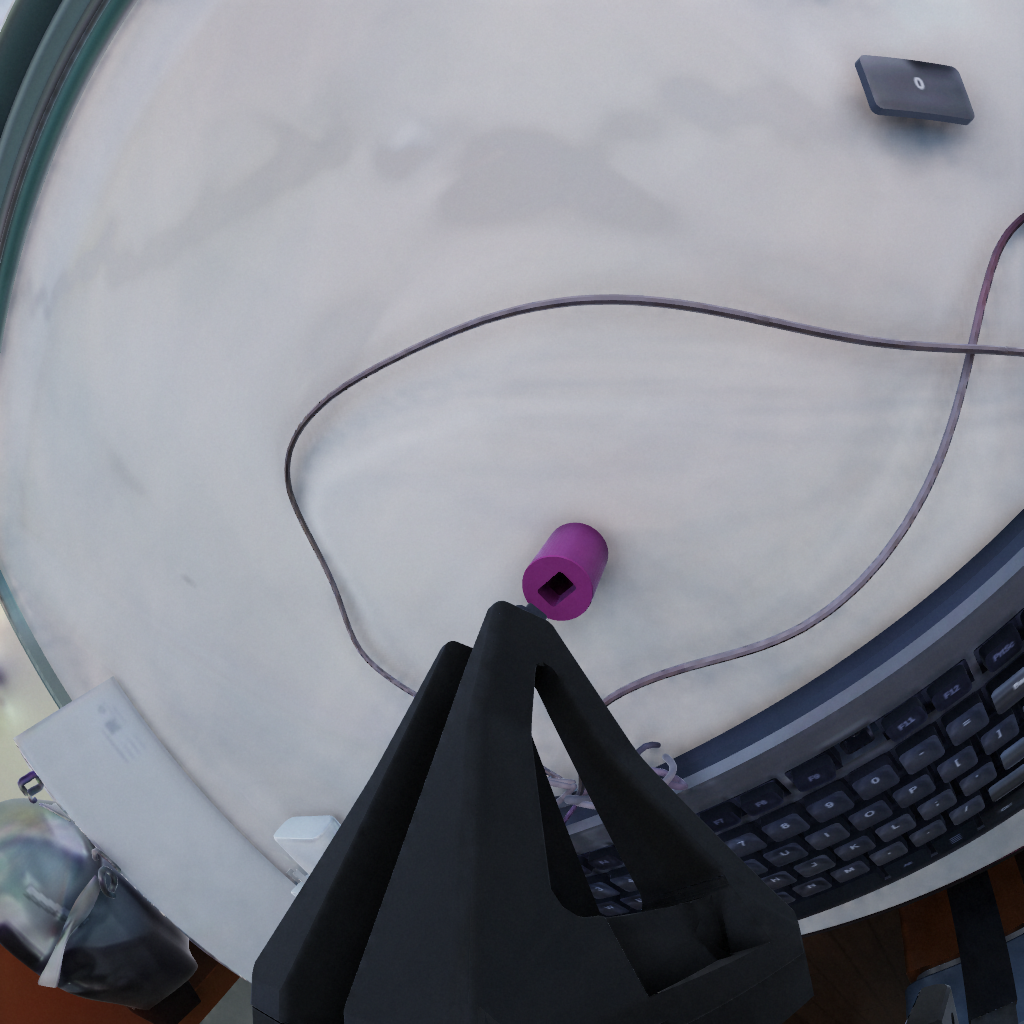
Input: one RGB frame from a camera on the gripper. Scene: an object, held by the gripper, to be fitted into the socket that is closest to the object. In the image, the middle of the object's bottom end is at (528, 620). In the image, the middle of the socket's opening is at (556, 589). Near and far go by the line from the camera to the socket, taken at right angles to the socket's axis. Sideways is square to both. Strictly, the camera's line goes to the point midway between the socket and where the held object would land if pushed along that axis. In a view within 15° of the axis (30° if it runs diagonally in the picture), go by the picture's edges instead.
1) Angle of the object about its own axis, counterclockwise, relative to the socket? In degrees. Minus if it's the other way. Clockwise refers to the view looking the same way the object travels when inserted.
+7
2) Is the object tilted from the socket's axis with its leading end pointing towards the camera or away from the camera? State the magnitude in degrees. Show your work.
Leading end at (528, 620)
10 mm back along its center line: (514, 643)
If it were straight, that would be at (514, 644)
The difference has a component of 0.6 px towards the camera
At about 3.62 px/mm, that's 0.6 / 3.62 = 0.2 mm
Its tail end leans asin(0.2 / 10) = 1° that way, so its leading end points away from the camera
Answer: away, 1°
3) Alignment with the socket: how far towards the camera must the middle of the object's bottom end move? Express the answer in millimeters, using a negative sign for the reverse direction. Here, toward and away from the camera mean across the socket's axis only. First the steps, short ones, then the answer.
Leading end at (528, 620), socket at (556, 589)
Gap along the axis ≈ 24.0 mm
Pushed straight in, it lands at (555, 575)
Its miss has a component of 11.4 px towards the camera
Scale that way ≈ 3.16 px/mm
Offset = 11.4 / 3.16 = 3.6 mm
Answer: -3.6
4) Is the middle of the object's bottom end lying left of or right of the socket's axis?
left
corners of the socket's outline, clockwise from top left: (536, 591), (560, 570), (577, 588), (553, 607)
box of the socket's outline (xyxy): [536, 570, 577, 607]
